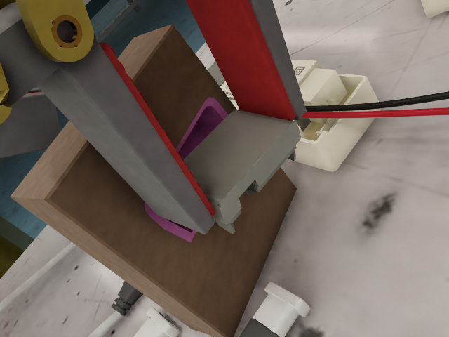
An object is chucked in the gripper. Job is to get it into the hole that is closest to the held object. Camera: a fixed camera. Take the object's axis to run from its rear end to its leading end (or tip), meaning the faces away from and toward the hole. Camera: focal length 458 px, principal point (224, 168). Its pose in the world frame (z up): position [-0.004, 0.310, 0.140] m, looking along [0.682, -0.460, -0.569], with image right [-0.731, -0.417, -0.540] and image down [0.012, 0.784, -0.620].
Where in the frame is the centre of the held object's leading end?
(209, 160)
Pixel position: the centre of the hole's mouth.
(199, 168)
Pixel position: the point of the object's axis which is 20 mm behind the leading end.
(255, 175)
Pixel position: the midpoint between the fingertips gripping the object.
(230, 156)
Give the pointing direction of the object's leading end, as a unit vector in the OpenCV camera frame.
[-0.73, -0.24, 0.64]
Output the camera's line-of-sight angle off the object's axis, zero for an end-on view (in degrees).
48 degrees
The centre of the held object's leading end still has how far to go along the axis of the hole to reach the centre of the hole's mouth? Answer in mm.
7 mm
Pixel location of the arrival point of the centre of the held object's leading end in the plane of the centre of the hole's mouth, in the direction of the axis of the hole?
(195, 161)
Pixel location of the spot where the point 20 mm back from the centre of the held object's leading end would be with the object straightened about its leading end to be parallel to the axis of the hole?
(255, 159)
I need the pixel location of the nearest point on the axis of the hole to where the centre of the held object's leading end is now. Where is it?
(212, 168)
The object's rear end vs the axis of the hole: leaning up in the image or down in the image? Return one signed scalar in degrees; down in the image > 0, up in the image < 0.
15
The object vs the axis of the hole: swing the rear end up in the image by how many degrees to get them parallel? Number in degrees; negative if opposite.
15
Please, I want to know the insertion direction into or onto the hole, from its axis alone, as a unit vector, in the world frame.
[1.00, 0.00, 0.00]
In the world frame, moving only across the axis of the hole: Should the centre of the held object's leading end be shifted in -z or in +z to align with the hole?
-z
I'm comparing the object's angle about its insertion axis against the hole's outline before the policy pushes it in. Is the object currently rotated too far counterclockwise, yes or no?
No.
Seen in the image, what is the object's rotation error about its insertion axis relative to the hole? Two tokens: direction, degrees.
clockwise 10
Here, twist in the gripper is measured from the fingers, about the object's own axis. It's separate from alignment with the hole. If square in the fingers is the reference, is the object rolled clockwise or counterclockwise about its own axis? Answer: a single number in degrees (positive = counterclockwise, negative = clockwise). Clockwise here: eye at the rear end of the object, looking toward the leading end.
-3
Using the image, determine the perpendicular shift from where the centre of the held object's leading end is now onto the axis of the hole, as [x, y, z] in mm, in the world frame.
[0.0, 1.1, -2.7]
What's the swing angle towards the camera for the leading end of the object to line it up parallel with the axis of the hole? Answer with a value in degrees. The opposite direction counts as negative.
-2
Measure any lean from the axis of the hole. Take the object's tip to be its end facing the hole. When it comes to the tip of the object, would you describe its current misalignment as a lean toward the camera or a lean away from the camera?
Toward
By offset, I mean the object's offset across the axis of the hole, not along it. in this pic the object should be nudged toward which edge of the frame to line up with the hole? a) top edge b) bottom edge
b
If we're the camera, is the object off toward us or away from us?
toward us
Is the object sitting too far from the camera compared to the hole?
No
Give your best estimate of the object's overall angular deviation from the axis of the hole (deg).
15 degrees
